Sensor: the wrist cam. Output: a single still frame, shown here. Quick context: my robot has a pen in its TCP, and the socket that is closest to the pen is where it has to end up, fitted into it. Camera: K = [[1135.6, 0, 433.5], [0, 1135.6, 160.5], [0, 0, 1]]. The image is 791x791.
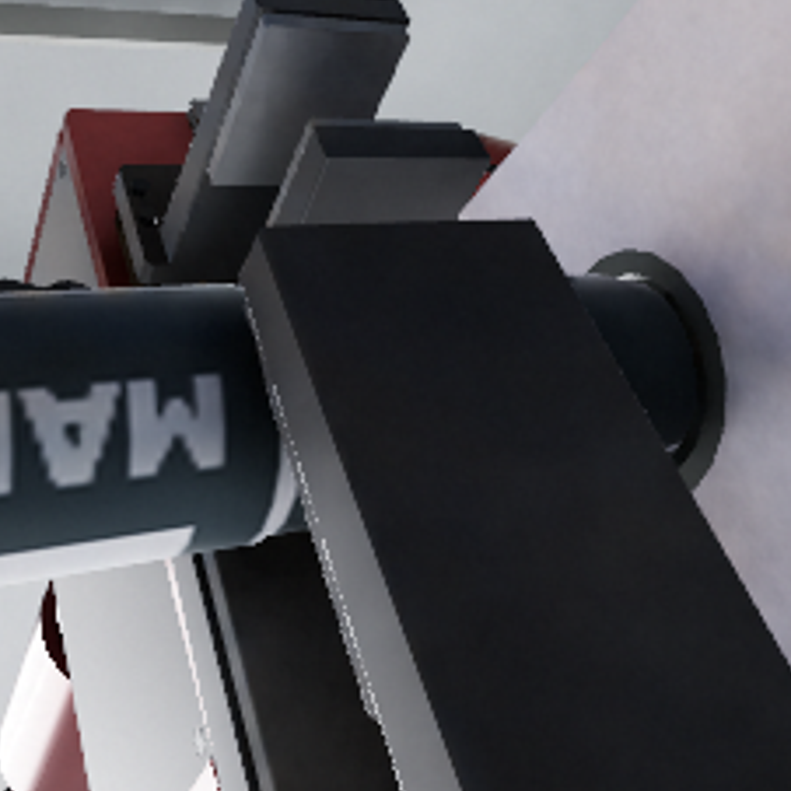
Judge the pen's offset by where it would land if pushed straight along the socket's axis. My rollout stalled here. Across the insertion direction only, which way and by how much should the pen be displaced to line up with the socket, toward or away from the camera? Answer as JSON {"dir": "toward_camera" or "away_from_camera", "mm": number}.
{"dir": "away_from_camera", "mm": 2}
